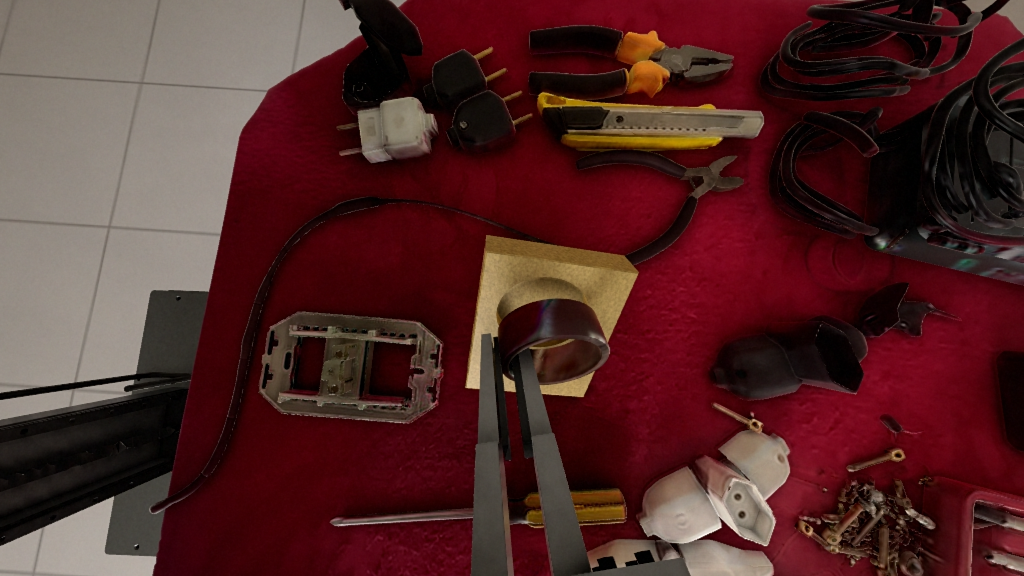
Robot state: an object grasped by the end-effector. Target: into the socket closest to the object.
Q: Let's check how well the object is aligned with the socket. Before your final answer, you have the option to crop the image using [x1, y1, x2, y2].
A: [460, 210, 650, 400]
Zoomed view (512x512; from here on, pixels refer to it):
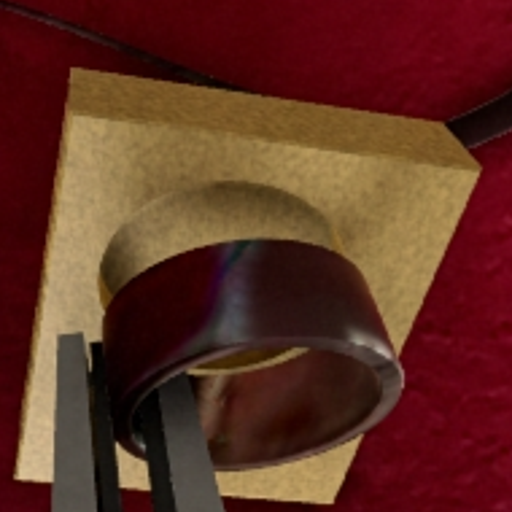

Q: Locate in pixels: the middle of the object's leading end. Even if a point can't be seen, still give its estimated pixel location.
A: [235, 319]

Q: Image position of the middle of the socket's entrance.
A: [223, 282]

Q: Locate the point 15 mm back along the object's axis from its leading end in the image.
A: [255, 400]

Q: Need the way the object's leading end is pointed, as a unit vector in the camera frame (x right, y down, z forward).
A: [-0.12, -0.74, 0.66]

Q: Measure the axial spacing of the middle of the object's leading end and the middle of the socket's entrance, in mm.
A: 16.7 mm

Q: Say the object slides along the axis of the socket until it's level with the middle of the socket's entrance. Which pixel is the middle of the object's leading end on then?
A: [221, 261]

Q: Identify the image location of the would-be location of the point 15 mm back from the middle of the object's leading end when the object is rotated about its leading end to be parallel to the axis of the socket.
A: [251, 383]

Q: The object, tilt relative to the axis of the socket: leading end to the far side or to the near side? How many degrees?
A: Near side, 17°

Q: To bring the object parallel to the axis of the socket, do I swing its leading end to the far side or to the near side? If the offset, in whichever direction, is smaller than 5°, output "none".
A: Far side

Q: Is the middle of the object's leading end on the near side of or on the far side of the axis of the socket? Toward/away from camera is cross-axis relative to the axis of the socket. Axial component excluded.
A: Near side
